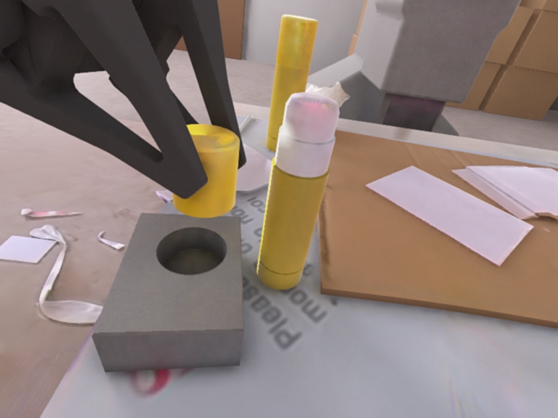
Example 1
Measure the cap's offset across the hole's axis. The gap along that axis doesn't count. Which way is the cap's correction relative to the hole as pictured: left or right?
Left

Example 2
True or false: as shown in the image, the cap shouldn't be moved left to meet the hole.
False

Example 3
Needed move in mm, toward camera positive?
3 mm

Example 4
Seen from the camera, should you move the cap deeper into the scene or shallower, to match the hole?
Shallower

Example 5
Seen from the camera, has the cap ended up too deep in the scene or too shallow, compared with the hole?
Too deep
